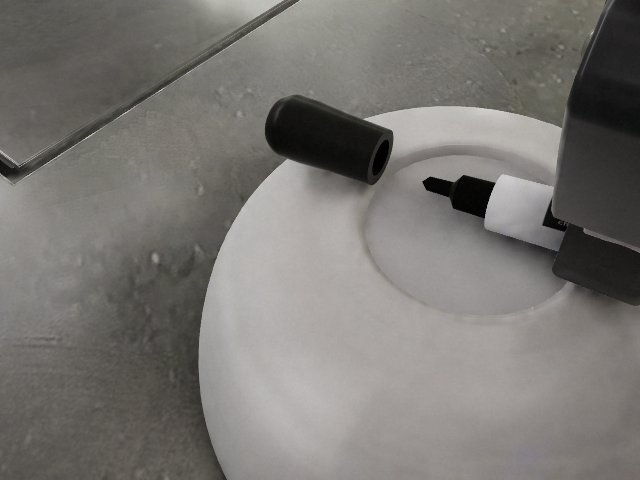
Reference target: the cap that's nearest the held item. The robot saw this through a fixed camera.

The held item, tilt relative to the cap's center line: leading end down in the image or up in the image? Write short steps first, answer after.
Leading end at [421, 181]
30 mm back along its center line: [528, 211]
If it were straight, that would be at [527, 219]
The difference has a component of 7.9 px up in the image
At about 3.88 px/mm, that's 7.9 / 3.88 = 2.0 mm
Its rear end leans asin(2.0 / 30) = 4° that way, so its leading end points down in the image
So: down

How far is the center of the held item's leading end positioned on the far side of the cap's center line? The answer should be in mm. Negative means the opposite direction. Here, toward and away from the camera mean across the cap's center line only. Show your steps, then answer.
Leading end at [421, 181], cap at [380, 157]
Gap along the axis ≈ 12.5 mm
Pushed straight in, it lands at [381, 167]
Its miss has a component of 3.9 px away from the camera
Scale that way ≈ 1.06 px/mm
Offset = 3.9 / 1.06 = 3.7 mm
So: 3.7

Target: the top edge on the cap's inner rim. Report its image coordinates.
[387, 139]

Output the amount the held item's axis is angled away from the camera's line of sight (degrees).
72 degrees

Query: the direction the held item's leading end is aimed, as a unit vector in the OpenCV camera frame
[-0.85, -0.30, 0.43]
